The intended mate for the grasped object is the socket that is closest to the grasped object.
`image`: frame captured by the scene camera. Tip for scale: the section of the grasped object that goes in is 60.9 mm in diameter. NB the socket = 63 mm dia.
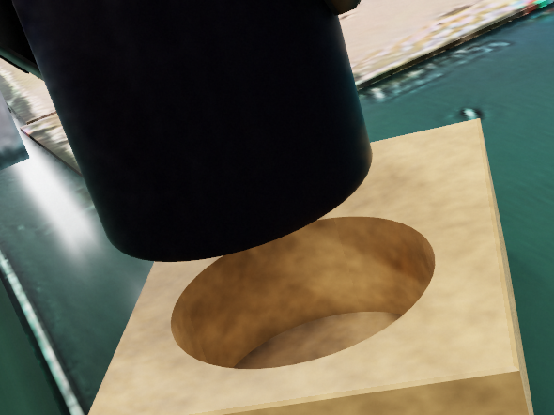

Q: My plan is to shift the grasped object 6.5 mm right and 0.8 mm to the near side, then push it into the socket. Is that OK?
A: Yes. It's already straight, so go ahead.
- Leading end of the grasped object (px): [237, 189]
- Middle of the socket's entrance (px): [299, 285]
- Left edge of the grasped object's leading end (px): [106, 231]
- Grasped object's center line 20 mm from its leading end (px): [210, 106]
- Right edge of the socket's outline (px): [429, 242]
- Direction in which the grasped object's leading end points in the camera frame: [0.29, 0.84, 0.45]
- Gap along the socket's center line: 27.3 mm
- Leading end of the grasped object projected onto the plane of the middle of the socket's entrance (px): [272, 292]
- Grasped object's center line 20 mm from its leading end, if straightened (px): [209, 106]
